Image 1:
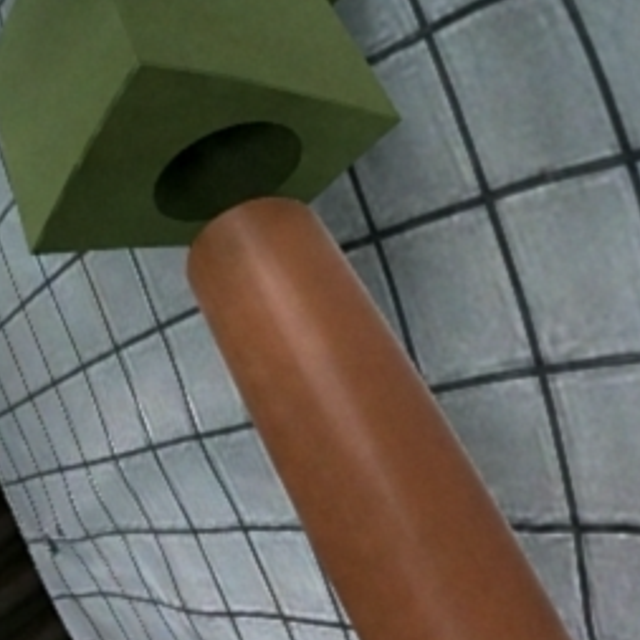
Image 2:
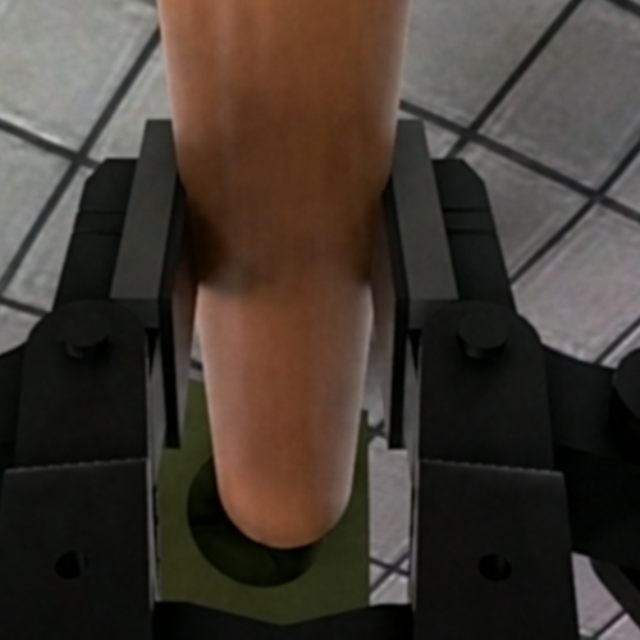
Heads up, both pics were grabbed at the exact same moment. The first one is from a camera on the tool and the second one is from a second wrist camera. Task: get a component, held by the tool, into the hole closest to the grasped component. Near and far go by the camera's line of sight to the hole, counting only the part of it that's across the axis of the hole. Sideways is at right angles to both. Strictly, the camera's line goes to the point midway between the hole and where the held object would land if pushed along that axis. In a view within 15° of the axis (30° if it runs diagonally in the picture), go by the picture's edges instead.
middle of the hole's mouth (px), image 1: [228, 174]
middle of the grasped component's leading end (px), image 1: [253, 250]
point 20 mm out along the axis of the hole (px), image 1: [266, 257]
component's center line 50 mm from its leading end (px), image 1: [376, 477]
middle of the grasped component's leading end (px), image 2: [284, 479]
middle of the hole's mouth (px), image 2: [257, 513]
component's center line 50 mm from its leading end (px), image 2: [285, 380]
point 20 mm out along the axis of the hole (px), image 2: [281, 467]
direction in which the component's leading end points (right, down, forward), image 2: [0.01, 0.63, 0.78]
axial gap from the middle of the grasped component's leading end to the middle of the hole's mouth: 17.5 mm
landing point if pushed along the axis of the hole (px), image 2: [263, 518]
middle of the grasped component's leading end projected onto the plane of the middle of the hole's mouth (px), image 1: [221, 178]
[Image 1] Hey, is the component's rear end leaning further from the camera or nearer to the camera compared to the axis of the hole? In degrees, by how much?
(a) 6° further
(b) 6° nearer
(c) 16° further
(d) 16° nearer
d
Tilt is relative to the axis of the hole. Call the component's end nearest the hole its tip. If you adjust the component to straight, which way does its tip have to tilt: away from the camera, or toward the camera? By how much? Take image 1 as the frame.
Toward the camera, 16 degrees
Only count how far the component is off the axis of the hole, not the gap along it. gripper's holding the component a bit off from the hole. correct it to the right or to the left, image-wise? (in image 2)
to the left
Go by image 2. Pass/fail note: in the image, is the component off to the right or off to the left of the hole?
Off to the right
